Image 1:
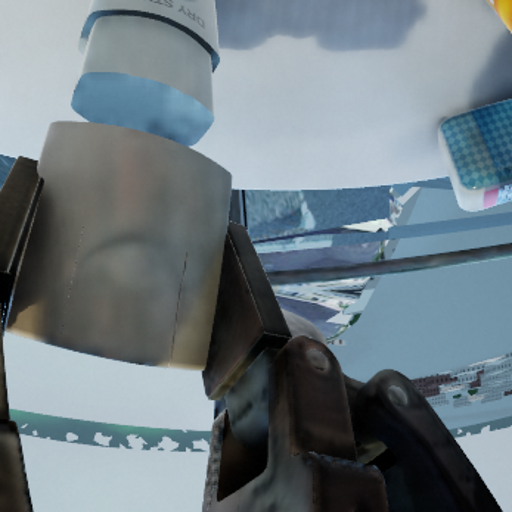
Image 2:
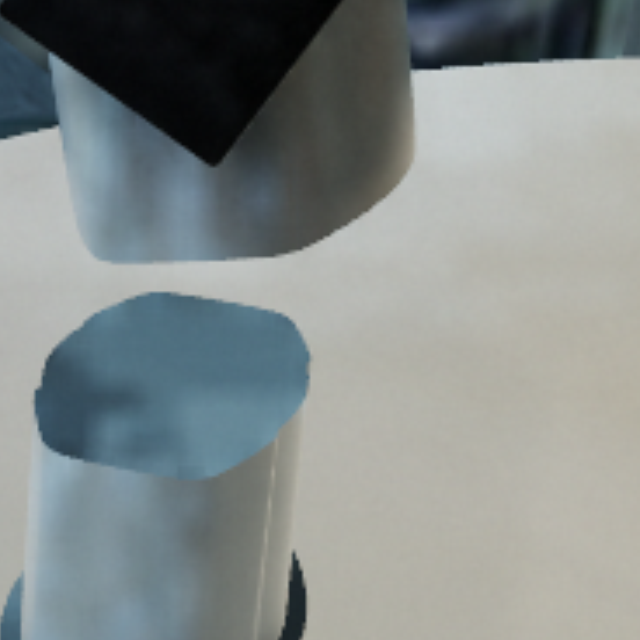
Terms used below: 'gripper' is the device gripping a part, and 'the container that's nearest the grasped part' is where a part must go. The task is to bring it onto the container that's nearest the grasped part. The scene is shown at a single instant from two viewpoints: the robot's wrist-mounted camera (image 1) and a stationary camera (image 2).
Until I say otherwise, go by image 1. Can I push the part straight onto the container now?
Not yet. Tilt the part's tail end 5 degrees right and 11 degrees closer to the camera, pivoting on its leading end. Move the part 0.50 cm farther from the camera. Then guide it straight on.
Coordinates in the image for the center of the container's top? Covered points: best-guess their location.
(142,112)
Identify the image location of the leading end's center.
(137,161)
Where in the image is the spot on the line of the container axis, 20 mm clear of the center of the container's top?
(135,170)
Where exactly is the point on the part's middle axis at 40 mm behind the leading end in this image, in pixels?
(102,330)
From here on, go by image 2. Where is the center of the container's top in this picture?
(176,374)
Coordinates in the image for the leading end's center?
(248,175)
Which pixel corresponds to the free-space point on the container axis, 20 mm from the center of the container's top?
(193,180)
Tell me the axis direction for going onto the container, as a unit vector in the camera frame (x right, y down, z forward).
[-0.06, 0.88, 0.48]
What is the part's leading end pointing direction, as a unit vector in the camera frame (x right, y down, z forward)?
[0.14, 0.91, 0.40]
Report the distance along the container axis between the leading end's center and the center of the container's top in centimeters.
2.09 cm
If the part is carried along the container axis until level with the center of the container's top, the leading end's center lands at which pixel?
(228,376)
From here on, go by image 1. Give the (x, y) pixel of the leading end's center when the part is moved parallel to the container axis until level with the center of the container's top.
(144,100)
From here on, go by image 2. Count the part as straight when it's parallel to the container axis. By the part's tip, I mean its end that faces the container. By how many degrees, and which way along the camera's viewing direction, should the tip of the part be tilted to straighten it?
4° away from the camera
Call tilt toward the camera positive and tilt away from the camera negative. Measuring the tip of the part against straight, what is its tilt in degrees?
+4°
